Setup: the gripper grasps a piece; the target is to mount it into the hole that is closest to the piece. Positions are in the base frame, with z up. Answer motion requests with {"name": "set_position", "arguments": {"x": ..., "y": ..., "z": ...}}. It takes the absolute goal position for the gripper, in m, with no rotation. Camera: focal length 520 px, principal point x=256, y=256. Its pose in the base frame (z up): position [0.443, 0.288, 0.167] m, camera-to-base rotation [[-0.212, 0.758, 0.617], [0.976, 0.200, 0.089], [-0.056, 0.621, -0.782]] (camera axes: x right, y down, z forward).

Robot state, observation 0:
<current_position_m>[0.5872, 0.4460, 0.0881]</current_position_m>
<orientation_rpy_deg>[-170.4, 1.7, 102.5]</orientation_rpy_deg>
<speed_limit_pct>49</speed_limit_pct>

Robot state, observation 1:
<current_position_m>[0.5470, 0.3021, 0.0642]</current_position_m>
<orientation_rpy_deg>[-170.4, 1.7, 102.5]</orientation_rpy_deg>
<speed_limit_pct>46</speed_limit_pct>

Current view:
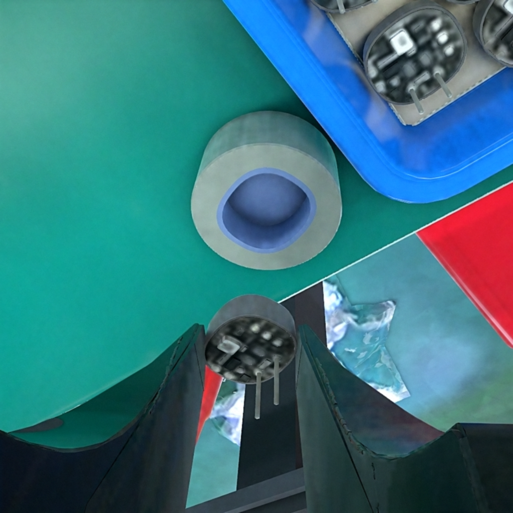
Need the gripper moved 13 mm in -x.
{"name": "set_position", "arguments": {"x": 0.5340, "y": 0.3021, "z": 0.0642}}

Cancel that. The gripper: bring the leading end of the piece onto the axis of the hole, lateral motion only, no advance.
{"name": "set_position", "arguments": {"x": 0.5278, "y": 0.3010, "z": 0.0642}}
